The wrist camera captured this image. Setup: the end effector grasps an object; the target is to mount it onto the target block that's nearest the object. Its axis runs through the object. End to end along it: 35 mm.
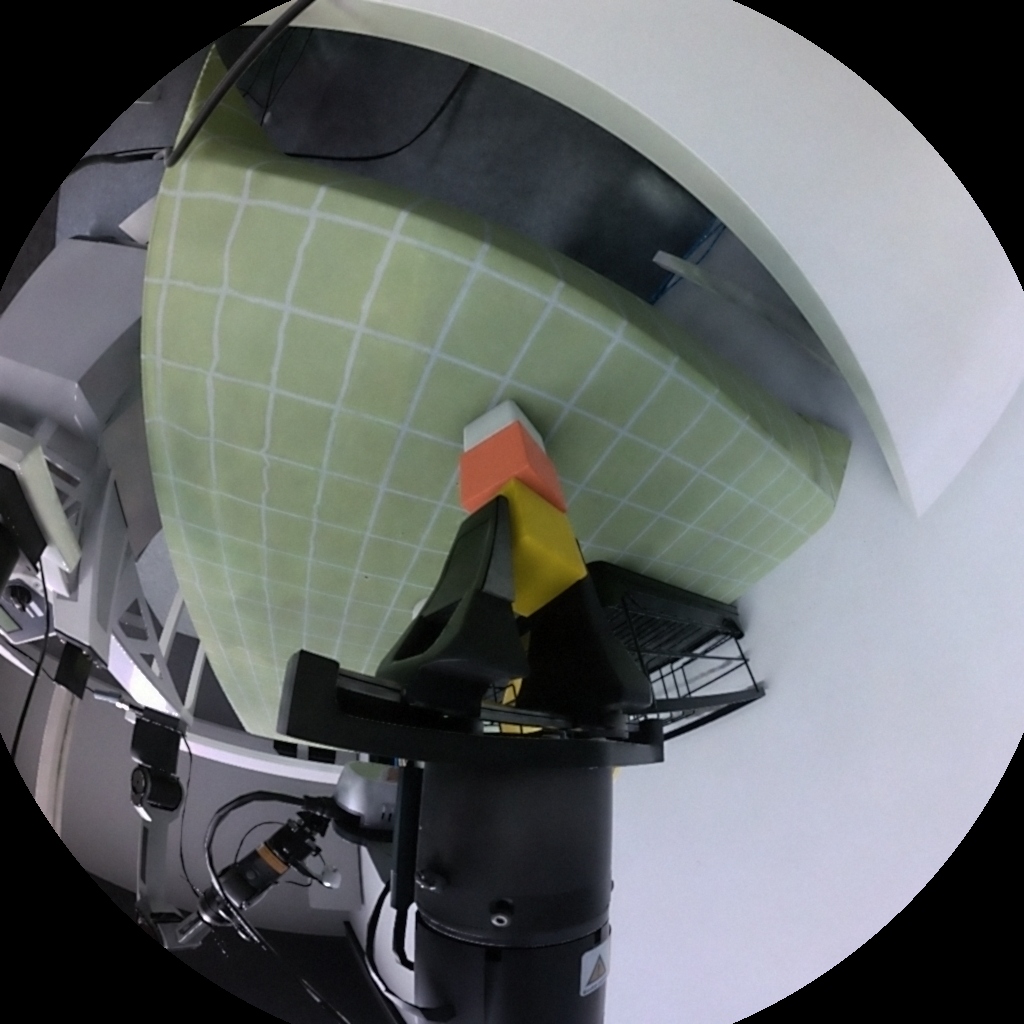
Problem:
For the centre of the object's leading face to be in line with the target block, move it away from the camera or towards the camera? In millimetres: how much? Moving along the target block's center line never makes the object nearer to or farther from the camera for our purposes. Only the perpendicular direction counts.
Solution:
Towards, 4 mm

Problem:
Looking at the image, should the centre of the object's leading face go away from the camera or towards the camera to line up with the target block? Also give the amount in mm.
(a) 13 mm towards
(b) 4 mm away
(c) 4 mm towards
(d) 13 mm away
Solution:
c

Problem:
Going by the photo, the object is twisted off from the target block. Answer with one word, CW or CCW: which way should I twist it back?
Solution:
CW

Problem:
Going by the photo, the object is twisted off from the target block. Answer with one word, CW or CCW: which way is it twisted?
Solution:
CCW

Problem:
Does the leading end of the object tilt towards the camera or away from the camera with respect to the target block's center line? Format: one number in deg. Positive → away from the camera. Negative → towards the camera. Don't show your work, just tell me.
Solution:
6

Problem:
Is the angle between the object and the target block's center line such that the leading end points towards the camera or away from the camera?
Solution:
Away

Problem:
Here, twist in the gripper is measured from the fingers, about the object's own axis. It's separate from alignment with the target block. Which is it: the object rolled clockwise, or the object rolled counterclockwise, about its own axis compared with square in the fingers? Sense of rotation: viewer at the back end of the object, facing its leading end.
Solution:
Clockwise

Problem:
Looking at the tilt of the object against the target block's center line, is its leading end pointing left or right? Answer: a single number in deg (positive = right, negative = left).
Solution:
-1
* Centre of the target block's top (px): (516, 509)
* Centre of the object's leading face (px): (514, 521)
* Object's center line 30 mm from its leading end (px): (524, 572)
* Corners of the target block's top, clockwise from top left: (459, 505), (529, 464), (569, 512), (505, 545)
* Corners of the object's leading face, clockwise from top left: (459, 526), (513, 475), (567, 516), (515, 558)
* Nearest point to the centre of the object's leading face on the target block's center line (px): (517, 514)
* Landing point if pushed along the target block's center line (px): (513, 515)
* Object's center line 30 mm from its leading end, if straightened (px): (523, 577)
